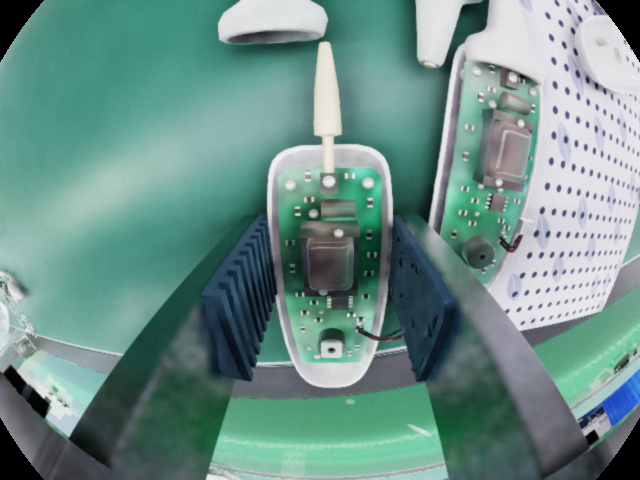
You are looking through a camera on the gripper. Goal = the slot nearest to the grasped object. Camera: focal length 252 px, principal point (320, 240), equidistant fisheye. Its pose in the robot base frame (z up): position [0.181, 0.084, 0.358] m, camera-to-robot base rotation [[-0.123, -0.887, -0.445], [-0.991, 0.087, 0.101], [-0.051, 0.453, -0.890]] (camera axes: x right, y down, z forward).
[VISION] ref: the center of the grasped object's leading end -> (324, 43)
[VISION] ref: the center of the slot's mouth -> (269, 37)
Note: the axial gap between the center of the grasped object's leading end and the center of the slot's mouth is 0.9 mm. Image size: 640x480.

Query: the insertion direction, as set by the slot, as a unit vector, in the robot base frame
[0.98, -0.17, 0.00]
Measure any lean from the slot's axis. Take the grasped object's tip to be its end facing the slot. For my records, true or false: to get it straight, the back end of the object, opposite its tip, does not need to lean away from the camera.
False
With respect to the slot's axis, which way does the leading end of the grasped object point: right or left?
Left
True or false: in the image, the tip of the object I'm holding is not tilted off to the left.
False
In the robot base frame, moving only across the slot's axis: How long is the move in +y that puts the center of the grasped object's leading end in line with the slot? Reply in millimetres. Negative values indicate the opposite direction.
13
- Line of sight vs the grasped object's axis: 67 degrees
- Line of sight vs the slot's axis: 71 degrees
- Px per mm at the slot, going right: 4.1
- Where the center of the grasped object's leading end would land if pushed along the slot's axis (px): (324, 40)
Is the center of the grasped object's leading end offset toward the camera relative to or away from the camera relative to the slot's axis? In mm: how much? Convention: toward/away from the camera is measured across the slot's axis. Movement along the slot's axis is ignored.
2 mm away
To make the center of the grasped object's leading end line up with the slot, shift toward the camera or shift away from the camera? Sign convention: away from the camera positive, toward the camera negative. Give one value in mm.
-2
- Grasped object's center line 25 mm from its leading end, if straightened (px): (319, 136)
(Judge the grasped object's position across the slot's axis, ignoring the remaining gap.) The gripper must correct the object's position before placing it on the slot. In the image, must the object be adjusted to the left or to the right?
To the left
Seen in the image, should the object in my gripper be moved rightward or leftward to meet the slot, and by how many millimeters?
Leftward, 13 mm
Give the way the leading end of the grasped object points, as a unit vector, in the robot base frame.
[0.99, -0.09, -0.10]
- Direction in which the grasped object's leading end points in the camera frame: [-0.03, -0.93, -0.36]
